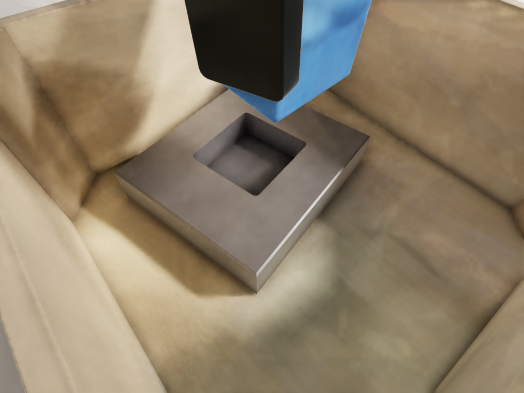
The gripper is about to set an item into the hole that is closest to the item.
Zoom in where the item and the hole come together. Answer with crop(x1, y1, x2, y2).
crop(100, 0, 420, 320)
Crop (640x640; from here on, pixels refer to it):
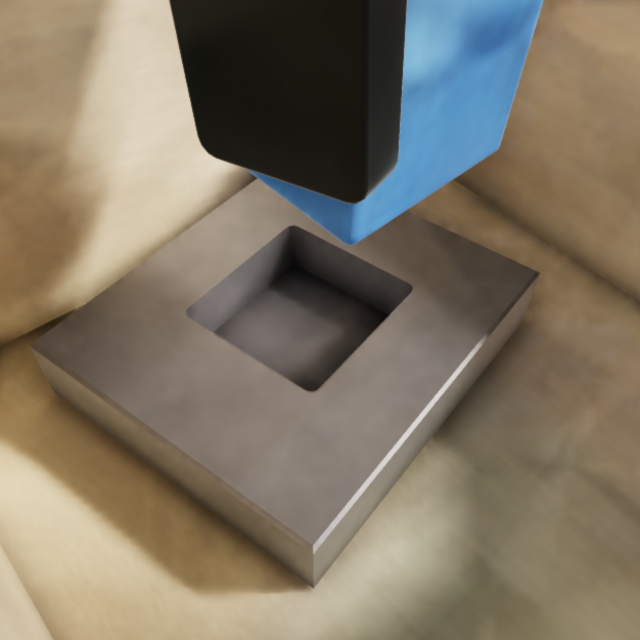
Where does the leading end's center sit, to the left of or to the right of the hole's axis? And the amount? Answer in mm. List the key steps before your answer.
Leading end at (354, 148), hole at (301, 299)
Gap along the axis ≈ 30.6 mm
Pushed straight in, it lands at (345, 306)
Its miss has a component of 44.6 px right
Scale that way ≈ 5.72 px/mm
Offset = 44.6 / 5.72 = 7.8 mm
So: Right, 7.8 mm
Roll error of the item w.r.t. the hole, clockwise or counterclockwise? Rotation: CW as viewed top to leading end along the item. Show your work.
Across its leading end, its midline runs from (286, 102) to (431, 199)
Matched to the hole, that would run from (275, 109) to (441, 191)
So it's rolled about 9° clockwise
So: Clockwise
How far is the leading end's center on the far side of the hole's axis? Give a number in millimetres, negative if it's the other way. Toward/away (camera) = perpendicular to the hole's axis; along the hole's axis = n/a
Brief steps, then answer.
Leading end at (354, 148), hole at (301, 299)
Gap along the axis ≈ 30.6 mm
Pushed straight in, it lands at (345, 306)
Its miss has a component of 6.2 px to the near side
Scale that way ≈ 4.13 px/mm
Offset = 6.2 / 4.13 = 1.5 mm
So: -1.5
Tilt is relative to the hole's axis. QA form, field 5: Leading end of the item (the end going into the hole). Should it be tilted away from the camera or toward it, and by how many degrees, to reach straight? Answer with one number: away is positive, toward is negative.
-3°
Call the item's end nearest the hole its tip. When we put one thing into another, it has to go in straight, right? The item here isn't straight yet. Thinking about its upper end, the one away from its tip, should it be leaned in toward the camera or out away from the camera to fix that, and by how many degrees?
Out away from the camera, 3 degrees.
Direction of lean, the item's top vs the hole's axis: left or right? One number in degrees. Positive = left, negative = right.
-1
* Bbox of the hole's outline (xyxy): [181, 223, 416, 394]
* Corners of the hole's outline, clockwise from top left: (181, 313), (291, 223), (416, 287), (312, 394)
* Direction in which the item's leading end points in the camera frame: [-0.03, 0.55, 0.83]
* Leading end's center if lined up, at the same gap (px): (297, 141)
